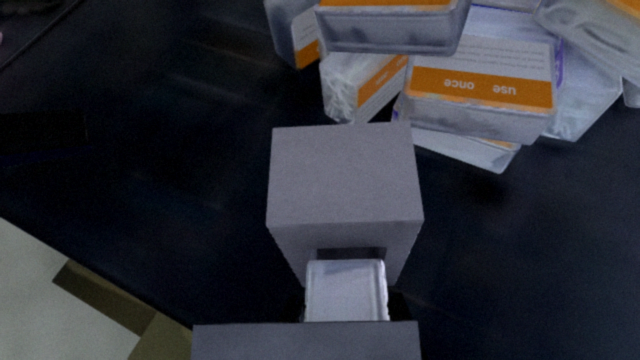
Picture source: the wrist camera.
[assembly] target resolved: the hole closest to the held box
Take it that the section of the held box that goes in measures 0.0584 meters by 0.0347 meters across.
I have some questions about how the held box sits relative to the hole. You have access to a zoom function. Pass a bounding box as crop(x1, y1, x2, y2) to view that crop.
crop(240, 190, 410, 360)
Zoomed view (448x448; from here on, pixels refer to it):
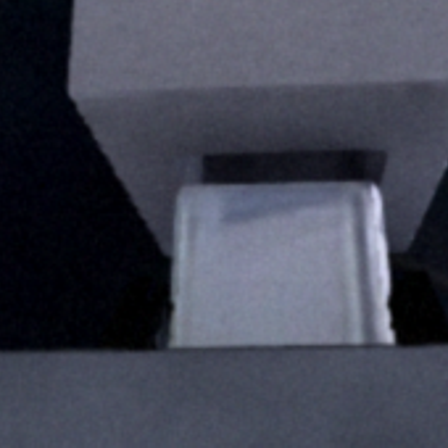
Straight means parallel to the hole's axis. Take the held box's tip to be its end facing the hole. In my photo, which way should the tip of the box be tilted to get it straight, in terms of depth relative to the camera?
Toward the camera
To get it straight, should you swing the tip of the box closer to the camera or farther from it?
closer
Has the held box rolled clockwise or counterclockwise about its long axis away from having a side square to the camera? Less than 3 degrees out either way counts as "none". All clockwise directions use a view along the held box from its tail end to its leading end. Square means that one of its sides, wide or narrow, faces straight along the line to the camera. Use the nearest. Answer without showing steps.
none
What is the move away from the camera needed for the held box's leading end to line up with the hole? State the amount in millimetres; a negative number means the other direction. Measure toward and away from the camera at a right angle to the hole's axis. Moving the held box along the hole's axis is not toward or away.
2
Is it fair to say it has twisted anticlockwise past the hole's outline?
Yes
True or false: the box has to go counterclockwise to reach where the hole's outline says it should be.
False.
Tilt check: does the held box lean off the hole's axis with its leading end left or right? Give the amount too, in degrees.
0 degrees
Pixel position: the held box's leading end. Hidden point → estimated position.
[284, 246]
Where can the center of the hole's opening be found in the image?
[282, 198]
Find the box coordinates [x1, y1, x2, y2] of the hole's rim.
[170, 148, 389, 235]
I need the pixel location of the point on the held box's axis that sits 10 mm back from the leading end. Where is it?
[285, 297]
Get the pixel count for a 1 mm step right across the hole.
5.1
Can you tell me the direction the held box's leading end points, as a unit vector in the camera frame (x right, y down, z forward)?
[0.02, -0.75, 0.66]
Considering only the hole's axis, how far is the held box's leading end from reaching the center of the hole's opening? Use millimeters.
10 mm
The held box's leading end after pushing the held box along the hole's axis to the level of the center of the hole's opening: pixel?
[282, 195]
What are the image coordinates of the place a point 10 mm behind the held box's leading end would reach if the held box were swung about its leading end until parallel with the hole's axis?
[286, 301]
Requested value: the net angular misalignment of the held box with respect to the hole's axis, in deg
13
